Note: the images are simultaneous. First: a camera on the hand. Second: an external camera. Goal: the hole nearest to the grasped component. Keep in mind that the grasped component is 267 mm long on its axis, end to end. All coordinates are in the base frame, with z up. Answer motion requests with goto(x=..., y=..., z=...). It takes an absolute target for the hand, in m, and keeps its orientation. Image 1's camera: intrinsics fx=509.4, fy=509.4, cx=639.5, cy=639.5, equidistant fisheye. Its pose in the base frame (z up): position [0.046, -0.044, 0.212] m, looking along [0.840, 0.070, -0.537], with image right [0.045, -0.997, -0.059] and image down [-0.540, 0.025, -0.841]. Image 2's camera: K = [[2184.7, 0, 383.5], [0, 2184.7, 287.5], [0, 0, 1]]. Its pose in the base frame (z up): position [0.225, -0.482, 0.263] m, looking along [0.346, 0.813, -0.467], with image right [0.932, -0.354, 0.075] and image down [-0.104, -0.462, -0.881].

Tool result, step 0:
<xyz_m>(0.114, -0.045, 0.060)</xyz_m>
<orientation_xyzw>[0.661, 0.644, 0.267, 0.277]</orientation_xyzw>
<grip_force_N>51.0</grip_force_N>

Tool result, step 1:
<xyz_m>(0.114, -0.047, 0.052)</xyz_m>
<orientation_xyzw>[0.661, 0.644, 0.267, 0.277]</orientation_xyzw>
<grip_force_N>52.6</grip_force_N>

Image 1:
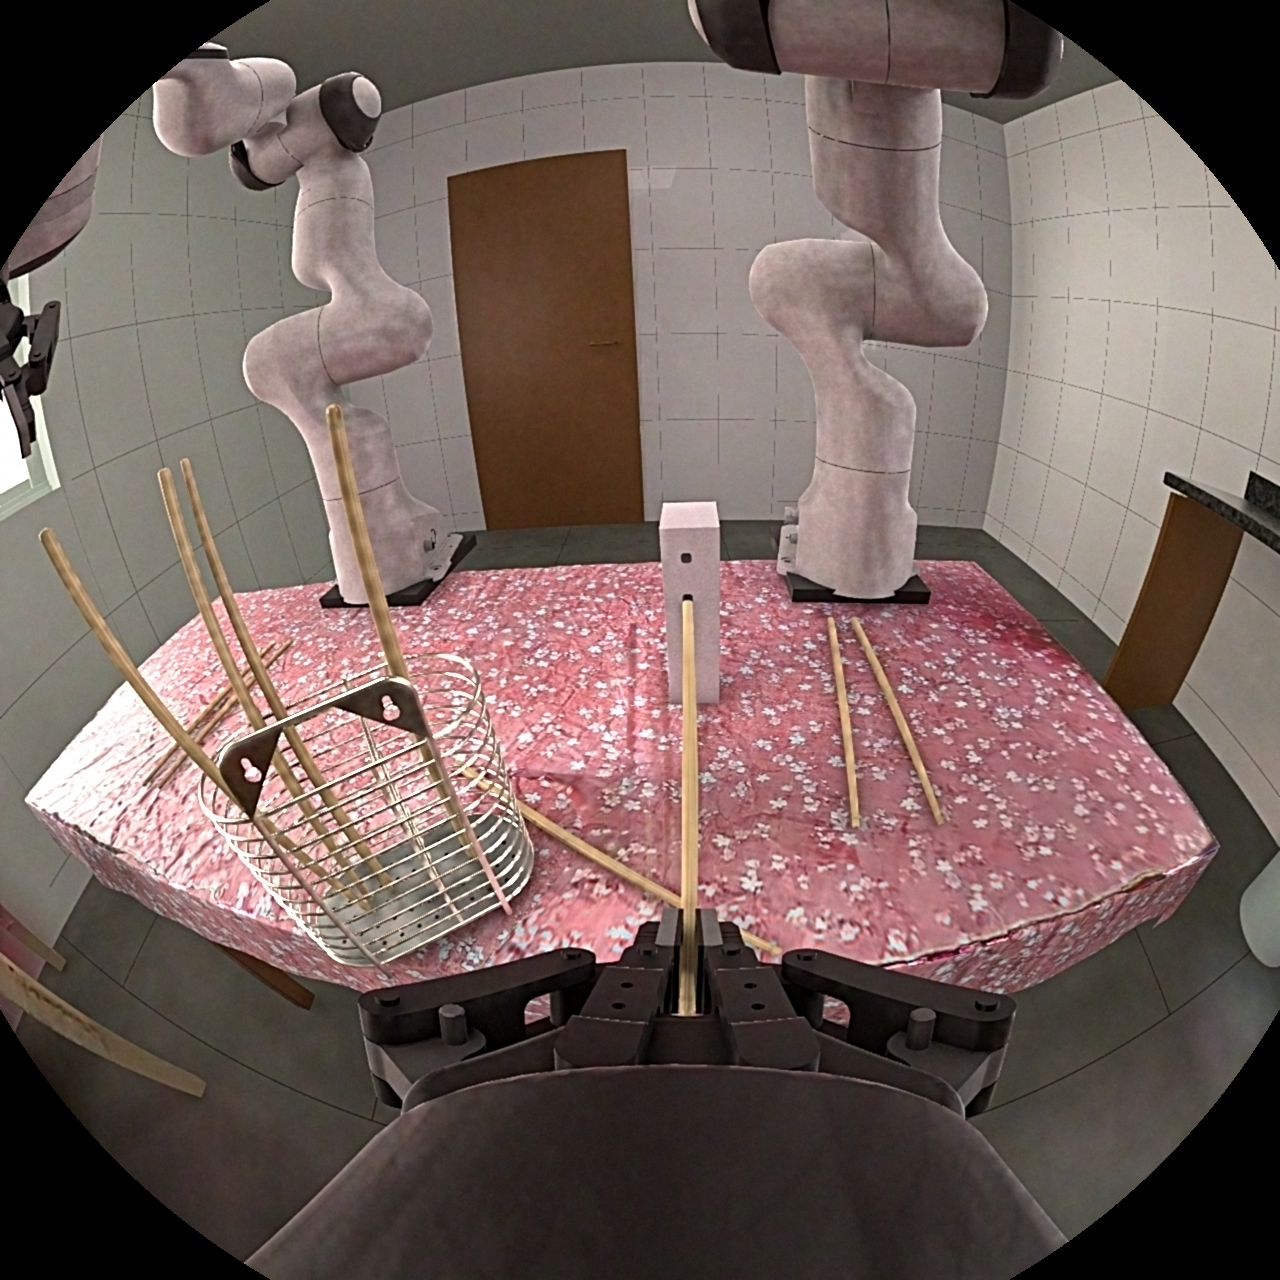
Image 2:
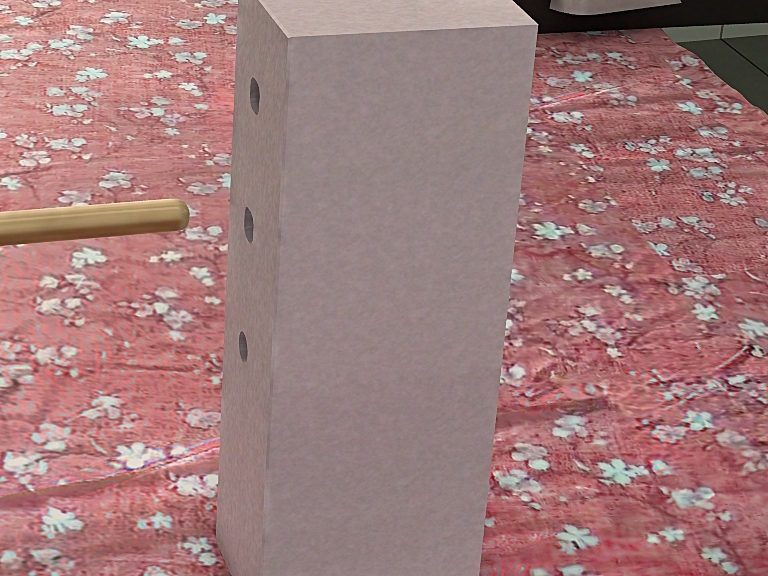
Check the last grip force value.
52.6 N
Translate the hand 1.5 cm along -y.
goto(x=0.114, y=-0.062, z=0.052)
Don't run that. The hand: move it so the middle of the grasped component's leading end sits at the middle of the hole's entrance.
goto(x=0.129, y=-0.048, z=0.048)
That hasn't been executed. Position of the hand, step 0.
(0.114, -0.045, 0.060)
